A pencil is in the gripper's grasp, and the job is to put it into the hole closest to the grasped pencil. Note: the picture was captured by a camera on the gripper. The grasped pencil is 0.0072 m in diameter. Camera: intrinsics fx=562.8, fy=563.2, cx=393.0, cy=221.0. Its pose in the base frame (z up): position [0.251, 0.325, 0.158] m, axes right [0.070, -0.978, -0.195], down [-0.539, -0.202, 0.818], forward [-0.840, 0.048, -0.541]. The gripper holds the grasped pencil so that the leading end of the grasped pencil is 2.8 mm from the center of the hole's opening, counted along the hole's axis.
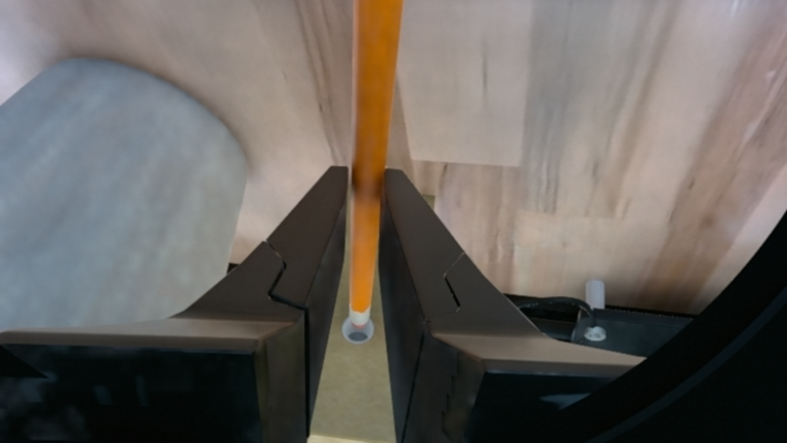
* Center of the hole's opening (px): (358,328)
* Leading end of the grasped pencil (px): (359,321)
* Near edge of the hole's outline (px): (357,341)
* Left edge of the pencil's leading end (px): (350,320)
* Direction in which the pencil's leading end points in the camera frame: [-0.07, 0.47, 0.88]
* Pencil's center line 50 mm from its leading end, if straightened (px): (362,254)
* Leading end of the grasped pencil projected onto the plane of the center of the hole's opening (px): (358,324)

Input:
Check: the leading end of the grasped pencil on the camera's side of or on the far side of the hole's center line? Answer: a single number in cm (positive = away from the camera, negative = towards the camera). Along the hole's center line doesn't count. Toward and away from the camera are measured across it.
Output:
+0.17

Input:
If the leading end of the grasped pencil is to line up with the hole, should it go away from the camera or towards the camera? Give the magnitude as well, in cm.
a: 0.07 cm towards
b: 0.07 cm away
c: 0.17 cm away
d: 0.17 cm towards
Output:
d

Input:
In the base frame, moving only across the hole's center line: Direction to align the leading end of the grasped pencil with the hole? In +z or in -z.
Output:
+z

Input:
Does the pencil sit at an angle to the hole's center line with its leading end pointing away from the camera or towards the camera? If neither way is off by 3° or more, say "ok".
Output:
Away

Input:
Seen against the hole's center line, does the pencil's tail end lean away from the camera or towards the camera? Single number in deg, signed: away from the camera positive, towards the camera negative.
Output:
-4

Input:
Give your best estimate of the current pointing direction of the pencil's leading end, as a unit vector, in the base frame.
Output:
[-1.00, 0.02, -0.08]

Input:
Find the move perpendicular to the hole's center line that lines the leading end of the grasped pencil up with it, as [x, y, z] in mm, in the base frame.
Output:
[0.0, -0.1, 1.7]

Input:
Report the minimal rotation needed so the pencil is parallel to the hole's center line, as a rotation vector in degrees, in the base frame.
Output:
[0, 4, 1]
